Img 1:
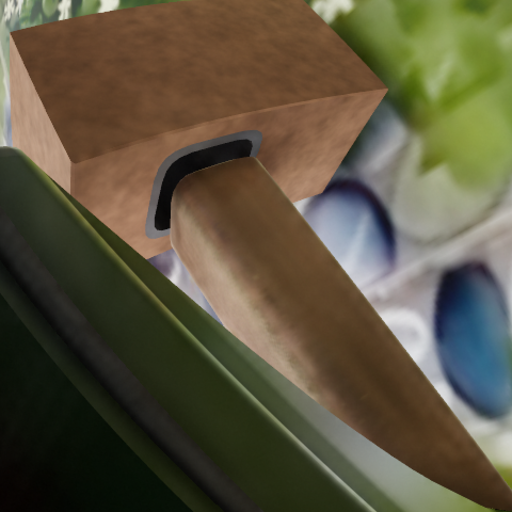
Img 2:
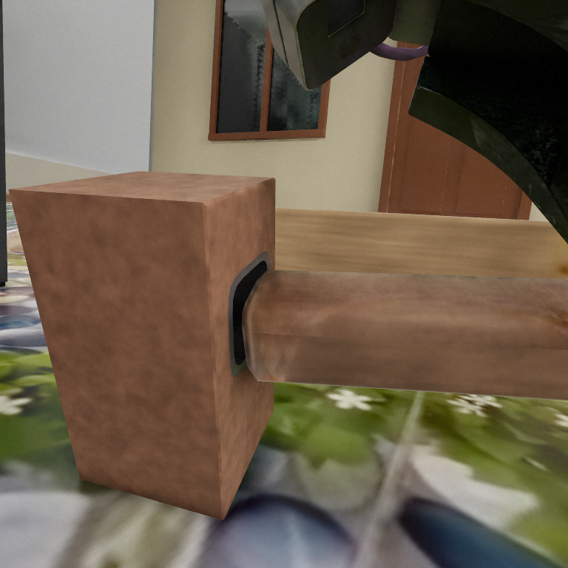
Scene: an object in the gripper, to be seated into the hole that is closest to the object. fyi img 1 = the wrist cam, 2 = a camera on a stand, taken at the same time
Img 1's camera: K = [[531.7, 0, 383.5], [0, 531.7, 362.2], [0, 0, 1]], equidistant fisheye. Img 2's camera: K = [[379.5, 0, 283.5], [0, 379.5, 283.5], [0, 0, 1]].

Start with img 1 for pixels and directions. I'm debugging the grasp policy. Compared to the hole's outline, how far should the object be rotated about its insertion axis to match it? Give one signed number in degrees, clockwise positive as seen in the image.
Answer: 5°

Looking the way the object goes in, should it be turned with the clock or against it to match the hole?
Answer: With it

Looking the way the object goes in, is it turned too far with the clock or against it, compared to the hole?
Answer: Against it

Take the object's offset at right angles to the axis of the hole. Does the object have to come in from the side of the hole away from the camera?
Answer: Yes

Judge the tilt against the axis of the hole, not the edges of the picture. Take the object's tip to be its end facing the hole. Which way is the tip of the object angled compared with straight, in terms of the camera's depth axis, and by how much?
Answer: Away from the camera, 7°

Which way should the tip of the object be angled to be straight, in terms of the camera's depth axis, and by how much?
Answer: Toward the camera, 7°
